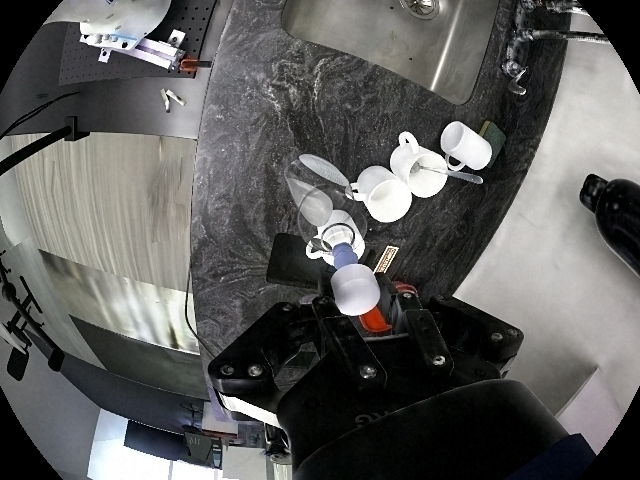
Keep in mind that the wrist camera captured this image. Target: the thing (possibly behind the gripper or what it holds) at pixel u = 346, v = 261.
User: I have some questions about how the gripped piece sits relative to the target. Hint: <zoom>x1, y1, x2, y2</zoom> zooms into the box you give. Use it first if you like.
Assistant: <zoom>300, 200, 410, 310</zoom>
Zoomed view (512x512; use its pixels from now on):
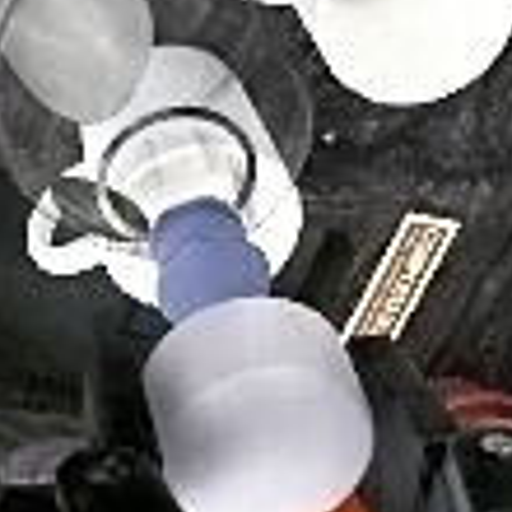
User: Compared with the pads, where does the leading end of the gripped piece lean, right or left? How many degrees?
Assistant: 1 degree left
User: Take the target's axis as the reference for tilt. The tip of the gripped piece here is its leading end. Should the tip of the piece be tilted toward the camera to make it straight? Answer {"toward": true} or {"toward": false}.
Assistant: {"toward": true}
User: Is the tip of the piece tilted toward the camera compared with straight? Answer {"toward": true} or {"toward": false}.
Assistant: {"toward": false}
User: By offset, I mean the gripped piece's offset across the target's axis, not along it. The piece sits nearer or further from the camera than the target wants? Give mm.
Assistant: Nearer, 4 mm.
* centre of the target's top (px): x=214, y=287
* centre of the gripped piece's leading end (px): x=244, y=385
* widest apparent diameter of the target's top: 120 px
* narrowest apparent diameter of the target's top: 90 px
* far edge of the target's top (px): x=228, y=329
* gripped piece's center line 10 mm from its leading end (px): x=257, y=427
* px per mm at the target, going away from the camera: 4.4
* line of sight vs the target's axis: 41 degrees
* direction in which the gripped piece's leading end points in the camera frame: [-0.08, -0.46, 0.89]
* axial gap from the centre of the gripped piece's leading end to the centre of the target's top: 28 mm
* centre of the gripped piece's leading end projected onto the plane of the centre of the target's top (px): x=208, y=270
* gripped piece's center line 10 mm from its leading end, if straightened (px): x=259, y=432
